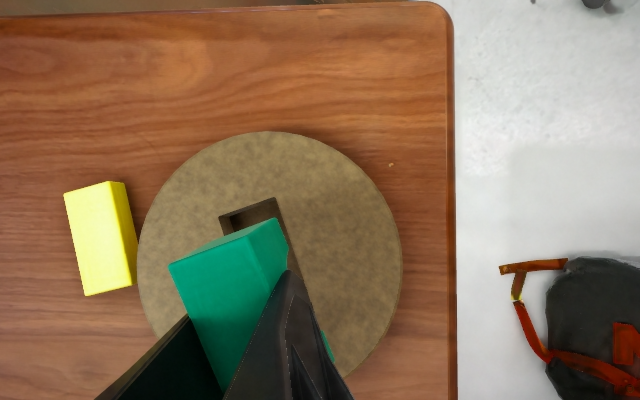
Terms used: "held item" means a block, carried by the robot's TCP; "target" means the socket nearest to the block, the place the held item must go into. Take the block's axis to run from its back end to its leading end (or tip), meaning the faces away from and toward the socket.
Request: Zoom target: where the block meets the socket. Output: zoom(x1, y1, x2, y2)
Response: zoom(130, 40, 490, 400)
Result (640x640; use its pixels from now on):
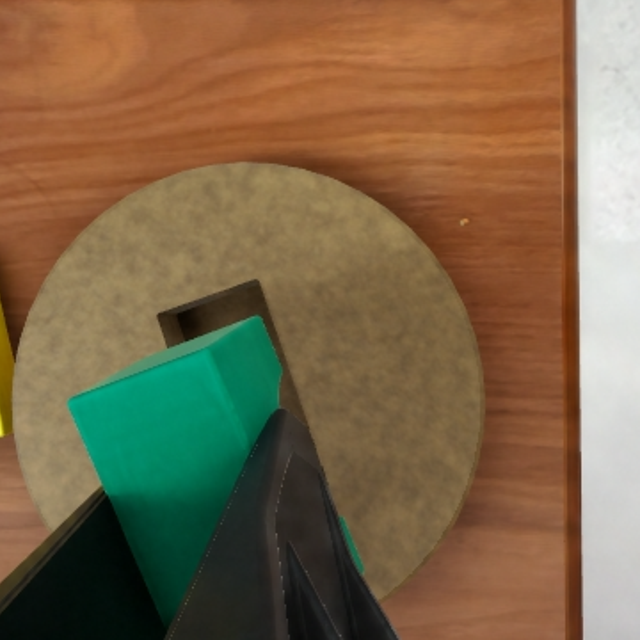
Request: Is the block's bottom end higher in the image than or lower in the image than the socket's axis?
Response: Lower
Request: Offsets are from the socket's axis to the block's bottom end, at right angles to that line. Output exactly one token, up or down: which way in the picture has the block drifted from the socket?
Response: down
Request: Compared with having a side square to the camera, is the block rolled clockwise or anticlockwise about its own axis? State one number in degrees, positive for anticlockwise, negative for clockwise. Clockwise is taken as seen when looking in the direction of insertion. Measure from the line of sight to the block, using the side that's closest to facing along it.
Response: -33
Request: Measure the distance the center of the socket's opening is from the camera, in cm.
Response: 18.6 cm
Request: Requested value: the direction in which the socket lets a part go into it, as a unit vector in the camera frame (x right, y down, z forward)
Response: [0.07, 0.04, 1.00]
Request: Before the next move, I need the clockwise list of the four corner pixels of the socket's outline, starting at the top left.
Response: [155, 314], [258, 277], [330, 489], [224, 524]
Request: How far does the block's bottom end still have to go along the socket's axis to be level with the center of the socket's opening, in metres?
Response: Can't tell exactly from nearly end-on: about 0.0370 to 0.0570 m. A side view would help.
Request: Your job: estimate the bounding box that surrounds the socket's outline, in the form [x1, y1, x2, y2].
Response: [155, 277, 330, 524]
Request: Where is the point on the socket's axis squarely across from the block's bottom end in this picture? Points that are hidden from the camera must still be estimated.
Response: [200, 426]
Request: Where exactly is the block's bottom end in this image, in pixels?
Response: [254, 463]
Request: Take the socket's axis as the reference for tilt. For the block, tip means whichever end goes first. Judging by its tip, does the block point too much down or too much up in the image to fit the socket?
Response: up
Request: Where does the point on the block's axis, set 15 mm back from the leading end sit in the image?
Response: [230, 495]
